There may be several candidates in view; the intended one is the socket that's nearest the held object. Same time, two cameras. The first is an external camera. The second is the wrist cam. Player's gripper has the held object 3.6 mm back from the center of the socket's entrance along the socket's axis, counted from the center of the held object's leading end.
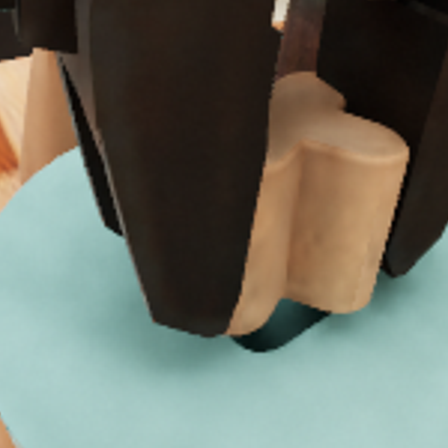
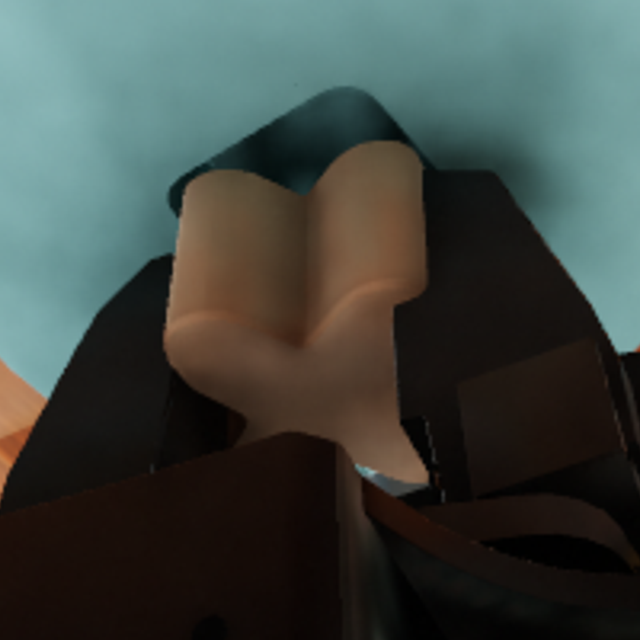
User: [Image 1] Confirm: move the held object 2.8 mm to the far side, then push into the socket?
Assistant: No. Tilt the held object's rear end 3° right and 4° to the near side, pivoting on its leading end. Roll it 23° counterclockwise, as seen from its rear end. Then make that move, and guide it straight in.
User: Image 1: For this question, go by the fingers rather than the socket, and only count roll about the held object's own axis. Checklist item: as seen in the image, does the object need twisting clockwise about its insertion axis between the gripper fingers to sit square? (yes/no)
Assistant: No
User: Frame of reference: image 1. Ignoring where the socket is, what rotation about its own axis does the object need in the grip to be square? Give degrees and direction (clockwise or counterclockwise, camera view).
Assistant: 10° counterclockwise
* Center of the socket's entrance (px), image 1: (262, 265)
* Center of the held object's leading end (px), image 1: (264, 262)
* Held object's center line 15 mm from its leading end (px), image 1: (275, 177)
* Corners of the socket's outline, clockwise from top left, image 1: (144, 247), (267, 192), (378, 280), (257, 364)
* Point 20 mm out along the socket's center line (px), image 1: (281, 161)
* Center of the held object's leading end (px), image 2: (322, 253)
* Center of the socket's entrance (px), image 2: (324, 213)
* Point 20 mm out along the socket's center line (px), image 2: (332, 339)
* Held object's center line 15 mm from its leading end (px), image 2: (323, 341)
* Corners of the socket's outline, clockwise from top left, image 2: (153, 193), (351, 70), (489, 230), (301, 336)
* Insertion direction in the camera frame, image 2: [-0.10, -0.50, 0.86]
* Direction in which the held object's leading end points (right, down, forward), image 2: [-0.07, -0.43, 0.90]
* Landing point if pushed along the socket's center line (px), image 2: (321, 233)
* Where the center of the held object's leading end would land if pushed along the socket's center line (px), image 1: (261, 278)
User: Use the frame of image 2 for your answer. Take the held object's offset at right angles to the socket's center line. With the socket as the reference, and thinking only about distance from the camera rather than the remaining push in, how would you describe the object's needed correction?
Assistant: Closer to the camera
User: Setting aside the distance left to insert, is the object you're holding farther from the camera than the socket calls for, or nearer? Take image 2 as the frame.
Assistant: Farther
